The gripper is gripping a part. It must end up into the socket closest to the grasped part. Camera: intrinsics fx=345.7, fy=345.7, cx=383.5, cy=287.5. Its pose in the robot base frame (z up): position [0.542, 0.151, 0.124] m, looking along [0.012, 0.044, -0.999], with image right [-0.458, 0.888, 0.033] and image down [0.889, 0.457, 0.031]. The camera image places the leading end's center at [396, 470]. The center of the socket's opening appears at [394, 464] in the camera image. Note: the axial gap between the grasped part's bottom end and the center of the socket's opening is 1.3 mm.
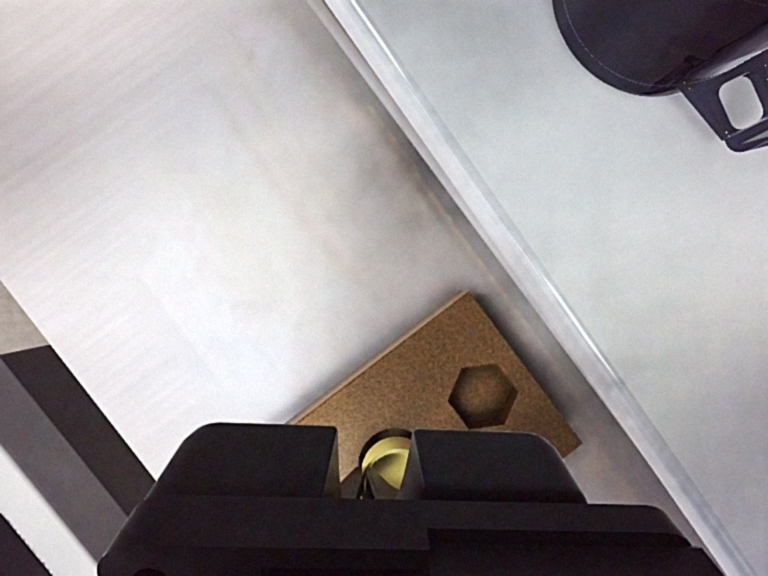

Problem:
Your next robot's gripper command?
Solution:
Tilt the part's back end 2° away from the viewer, pivoting on its leading end. Move the part 2.2 mm toward the viewer. Then slide it straight in.
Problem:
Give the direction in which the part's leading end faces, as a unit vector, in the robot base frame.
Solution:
[0.03, 0.02, -1.00]
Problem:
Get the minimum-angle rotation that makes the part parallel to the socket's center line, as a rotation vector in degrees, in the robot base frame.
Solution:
[-1, 2, 0]
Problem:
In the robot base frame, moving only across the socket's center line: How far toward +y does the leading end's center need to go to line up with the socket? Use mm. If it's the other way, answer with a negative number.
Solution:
-1.4
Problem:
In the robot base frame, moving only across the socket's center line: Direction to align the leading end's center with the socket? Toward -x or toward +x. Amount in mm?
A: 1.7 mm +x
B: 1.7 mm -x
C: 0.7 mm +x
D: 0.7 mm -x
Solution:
B
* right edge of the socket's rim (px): [430, 459]
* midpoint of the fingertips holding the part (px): [363, 476]
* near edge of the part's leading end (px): [391, 435]
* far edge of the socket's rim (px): [399, 499]
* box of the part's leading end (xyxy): [361, 435, 430, 505]
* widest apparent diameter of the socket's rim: 73 px
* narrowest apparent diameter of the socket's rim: 71 px
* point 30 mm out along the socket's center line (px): [400, 508]
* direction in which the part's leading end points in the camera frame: [-0.03, 0.01, 1.00]
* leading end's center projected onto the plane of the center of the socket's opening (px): [395, 468]
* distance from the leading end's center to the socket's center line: 2.2 mm
